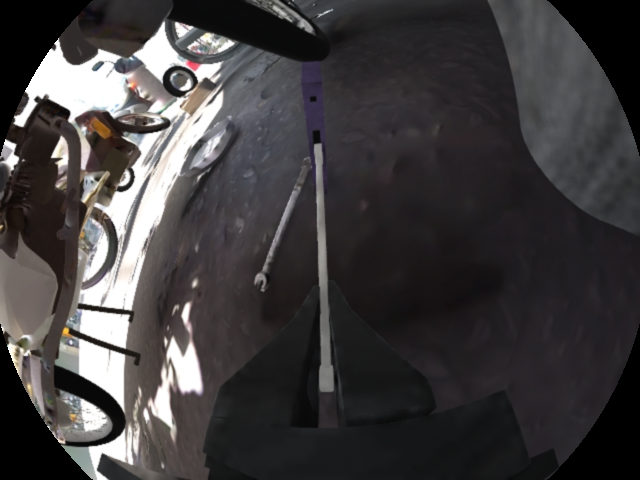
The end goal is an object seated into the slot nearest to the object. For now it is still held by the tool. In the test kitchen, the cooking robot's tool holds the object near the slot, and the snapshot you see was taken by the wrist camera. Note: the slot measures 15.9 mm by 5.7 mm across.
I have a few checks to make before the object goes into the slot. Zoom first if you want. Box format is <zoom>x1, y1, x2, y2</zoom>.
<zoom>260, 110, 370, 220</zoom>
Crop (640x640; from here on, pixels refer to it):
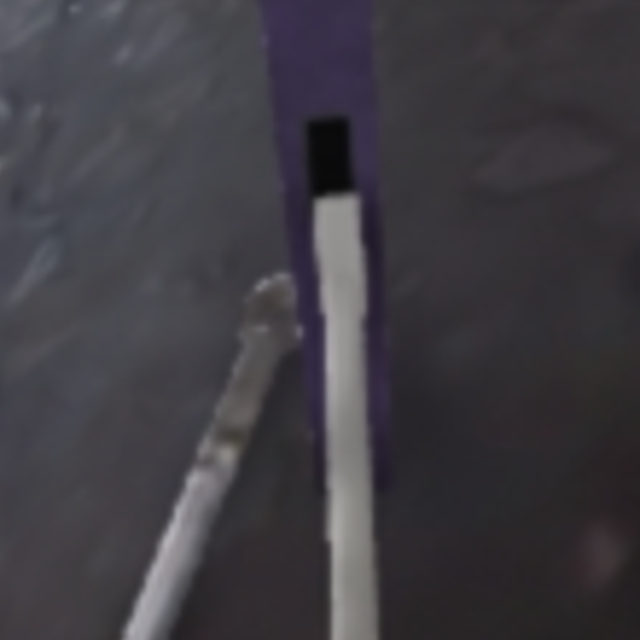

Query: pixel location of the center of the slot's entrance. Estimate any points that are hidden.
(329, 166)

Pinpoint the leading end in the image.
(340, 218)

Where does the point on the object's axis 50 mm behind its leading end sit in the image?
(351, 527)

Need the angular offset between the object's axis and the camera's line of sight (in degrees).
39°

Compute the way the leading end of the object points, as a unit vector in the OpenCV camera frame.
[-0.03, -0.89, 0.46]

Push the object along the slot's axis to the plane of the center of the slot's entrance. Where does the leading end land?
(338, 189)

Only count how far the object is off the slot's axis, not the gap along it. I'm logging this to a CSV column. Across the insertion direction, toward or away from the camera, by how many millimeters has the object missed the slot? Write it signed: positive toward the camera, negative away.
-4.0

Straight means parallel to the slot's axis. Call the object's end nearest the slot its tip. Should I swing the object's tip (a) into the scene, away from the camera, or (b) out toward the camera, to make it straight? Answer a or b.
b

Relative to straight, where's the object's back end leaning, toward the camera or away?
It's leaning toward the camera.
